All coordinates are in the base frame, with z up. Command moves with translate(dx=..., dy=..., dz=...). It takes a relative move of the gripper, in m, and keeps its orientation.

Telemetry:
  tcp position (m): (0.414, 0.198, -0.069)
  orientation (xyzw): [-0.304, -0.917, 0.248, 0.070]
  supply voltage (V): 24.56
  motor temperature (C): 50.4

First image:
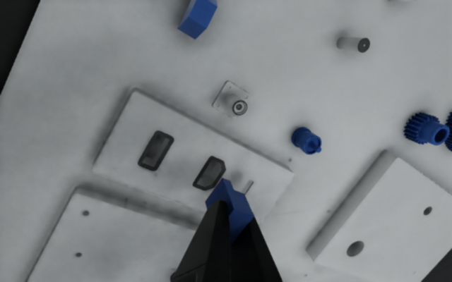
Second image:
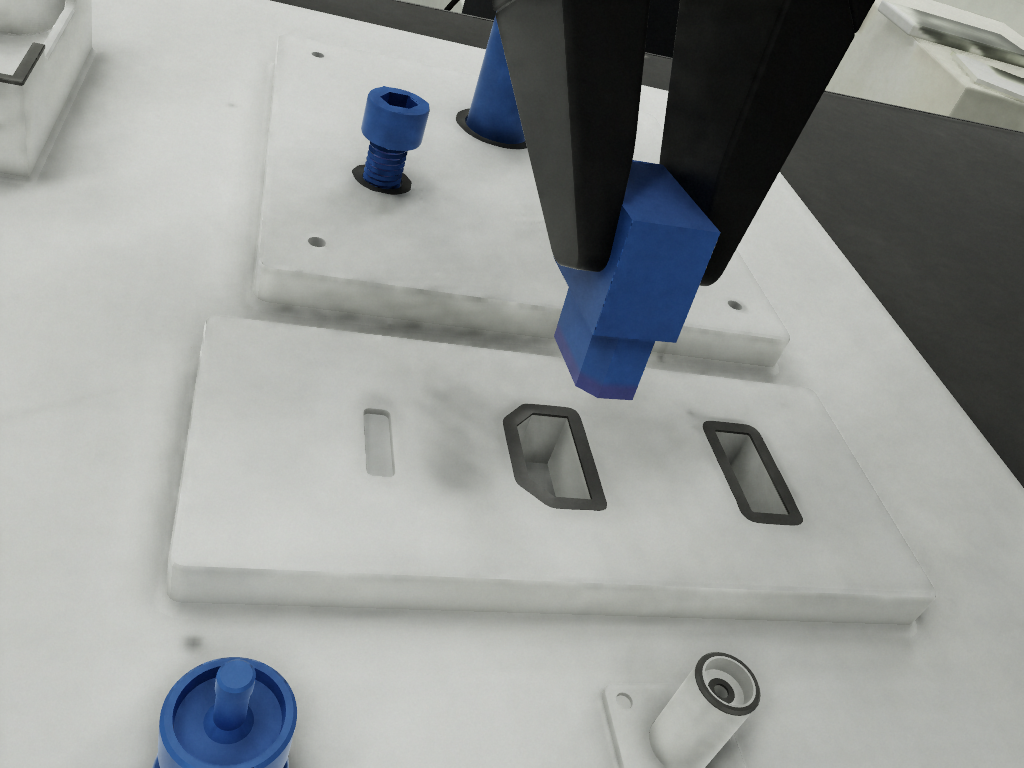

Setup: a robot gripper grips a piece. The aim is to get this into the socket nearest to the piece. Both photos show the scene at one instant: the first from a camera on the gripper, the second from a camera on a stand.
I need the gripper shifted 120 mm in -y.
translate(dx=0.000, dy=-0.120, dz=0.000)
